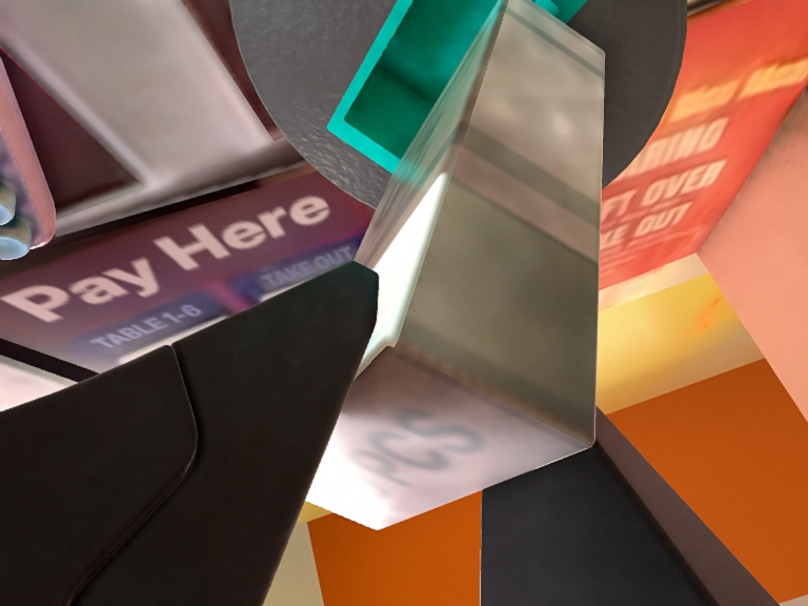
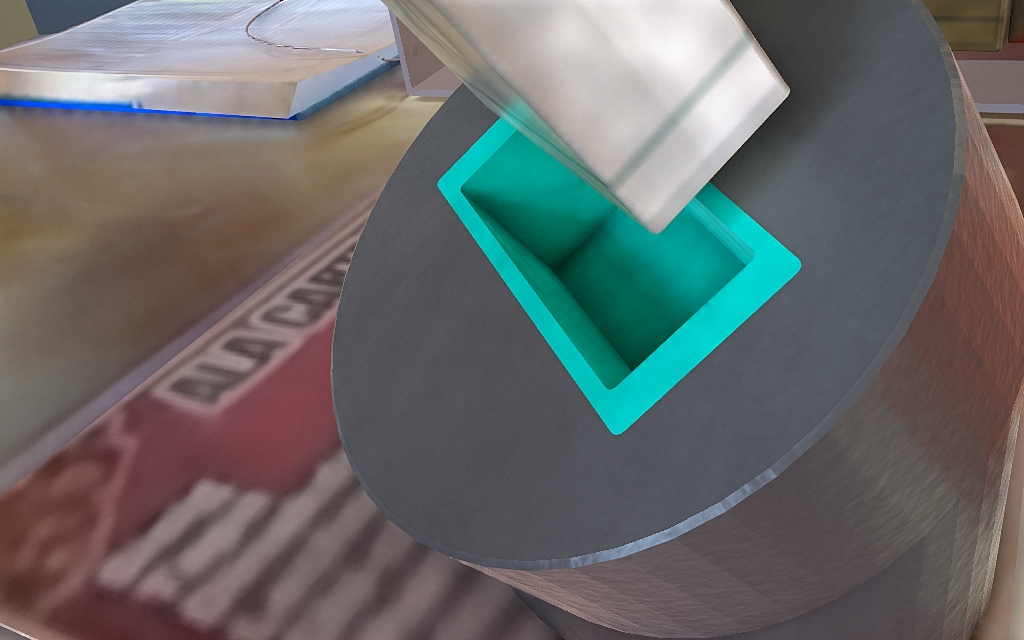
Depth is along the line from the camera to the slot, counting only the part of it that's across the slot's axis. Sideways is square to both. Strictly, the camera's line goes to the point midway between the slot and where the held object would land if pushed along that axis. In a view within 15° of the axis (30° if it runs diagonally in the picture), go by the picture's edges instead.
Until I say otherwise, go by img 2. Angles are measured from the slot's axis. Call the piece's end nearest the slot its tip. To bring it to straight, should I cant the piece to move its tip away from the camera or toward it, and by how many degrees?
Tip away from the camera, 4.3°
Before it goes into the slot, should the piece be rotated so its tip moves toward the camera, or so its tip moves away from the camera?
It should be rotated so its tip moves away from the camera.
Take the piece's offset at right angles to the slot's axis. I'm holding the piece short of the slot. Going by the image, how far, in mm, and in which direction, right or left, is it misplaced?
14.6 mm, right
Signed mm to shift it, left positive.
14.6 mm
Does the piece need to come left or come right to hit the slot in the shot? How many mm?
Left, 14.6 mm
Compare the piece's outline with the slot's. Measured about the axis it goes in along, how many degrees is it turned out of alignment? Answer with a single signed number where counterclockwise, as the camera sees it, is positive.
+5.1 degrees
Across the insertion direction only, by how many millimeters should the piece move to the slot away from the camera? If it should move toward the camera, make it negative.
-3.1 mm
